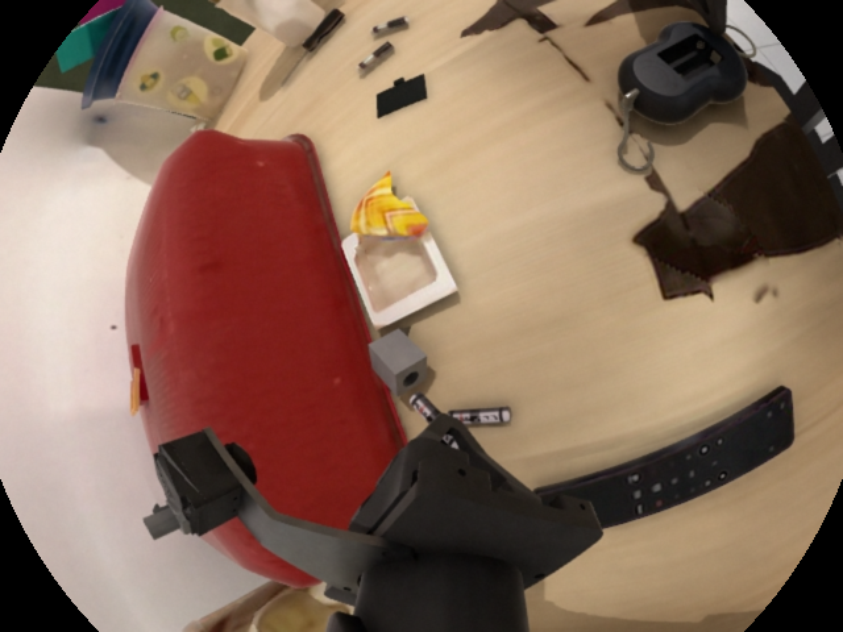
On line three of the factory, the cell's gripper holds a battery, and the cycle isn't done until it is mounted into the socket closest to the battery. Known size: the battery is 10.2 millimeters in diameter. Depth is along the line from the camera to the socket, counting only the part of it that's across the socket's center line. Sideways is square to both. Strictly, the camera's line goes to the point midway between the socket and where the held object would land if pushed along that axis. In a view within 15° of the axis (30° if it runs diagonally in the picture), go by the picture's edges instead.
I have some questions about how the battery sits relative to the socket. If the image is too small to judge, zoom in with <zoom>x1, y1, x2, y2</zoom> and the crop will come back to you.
<zoom>330, 320, 470, 460</zoom>
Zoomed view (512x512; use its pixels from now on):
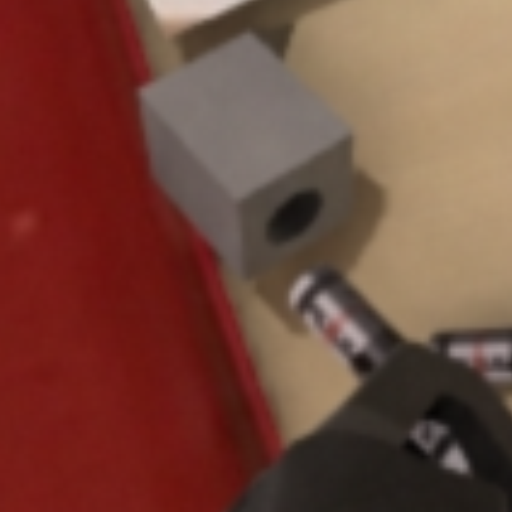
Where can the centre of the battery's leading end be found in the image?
[307, 280]
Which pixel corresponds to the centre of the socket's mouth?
[294, 217]
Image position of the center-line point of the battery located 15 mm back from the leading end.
[362, 339]
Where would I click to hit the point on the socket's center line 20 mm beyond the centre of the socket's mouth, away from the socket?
[367, 292]
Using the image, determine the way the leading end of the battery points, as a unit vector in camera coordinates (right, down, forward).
[-0.62, -0.53, 0.58]
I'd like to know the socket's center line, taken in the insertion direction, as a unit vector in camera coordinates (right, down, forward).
[-0.62, -0.53, 0.58]
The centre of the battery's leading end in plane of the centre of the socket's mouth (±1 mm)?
no
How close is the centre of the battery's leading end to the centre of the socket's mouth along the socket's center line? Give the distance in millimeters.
9.5 mm
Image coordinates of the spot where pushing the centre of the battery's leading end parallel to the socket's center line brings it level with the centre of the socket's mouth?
[274, 244]
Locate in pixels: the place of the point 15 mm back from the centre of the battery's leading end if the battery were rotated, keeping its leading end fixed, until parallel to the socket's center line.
[362, 338]
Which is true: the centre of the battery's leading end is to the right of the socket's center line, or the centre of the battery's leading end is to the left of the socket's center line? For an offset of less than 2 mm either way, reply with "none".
left
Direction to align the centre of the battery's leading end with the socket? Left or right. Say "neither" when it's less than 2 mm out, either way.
right
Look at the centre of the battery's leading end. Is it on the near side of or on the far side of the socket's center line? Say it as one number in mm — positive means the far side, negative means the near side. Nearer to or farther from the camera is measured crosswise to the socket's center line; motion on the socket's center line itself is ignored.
2.4
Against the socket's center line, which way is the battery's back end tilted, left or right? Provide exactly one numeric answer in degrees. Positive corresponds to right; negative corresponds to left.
0
